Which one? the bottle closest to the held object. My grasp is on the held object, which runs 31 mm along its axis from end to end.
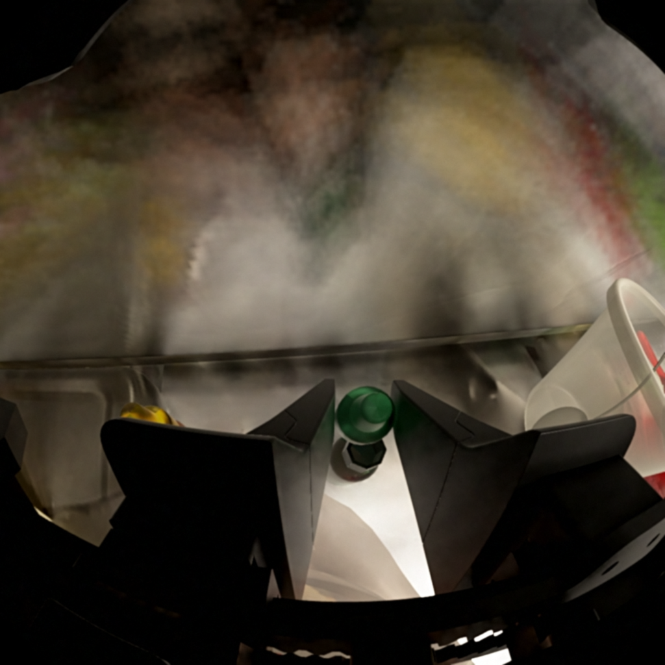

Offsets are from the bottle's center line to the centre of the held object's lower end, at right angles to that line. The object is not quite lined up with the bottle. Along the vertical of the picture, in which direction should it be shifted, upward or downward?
Downward
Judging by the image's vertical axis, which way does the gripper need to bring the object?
Down
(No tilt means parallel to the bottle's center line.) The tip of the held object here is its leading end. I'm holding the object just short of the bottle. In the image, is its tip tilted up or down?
Up
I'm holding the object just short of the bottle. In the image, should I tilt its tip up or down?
Down
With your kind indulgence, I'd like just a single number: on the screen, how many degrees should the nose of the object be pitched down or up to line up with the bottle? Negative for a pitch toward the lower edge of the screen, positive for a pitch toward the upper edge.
-11°
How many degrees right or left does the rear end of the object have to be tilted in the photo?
8° right.
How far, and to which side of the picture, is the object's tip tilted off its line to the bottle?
8° to the right
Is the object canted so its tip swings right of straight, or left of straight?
Right
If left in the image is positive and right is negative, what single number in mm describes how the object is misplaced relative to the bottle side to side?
+3.3 mm
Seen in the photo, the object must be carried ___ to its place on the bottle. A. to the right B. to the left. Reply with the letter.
A
